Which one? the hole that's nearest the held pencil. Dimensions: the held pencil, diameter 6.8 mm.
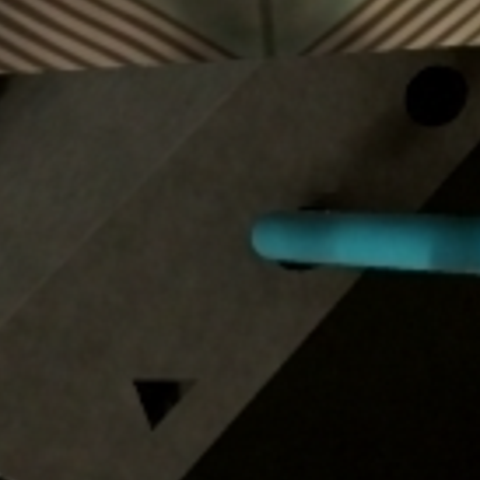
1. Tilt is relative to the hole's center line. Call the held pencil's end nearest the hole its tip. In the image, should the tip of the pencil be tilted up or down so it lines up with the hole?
up
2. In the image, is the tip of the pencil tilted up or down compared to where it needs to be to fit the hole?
down
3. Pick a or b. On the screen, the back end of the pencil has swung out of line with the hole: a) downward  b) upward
b
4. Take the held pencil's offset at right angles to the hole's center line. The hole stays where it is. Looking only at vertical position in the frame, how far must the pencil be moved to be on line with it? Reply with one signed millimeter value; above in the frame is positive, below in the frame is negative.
-3 mm
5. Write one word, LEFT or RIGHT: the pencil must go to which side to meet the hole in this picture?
RIGHT
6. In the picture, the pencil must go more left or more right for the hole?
More right
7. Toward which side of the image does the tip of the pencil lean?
Left
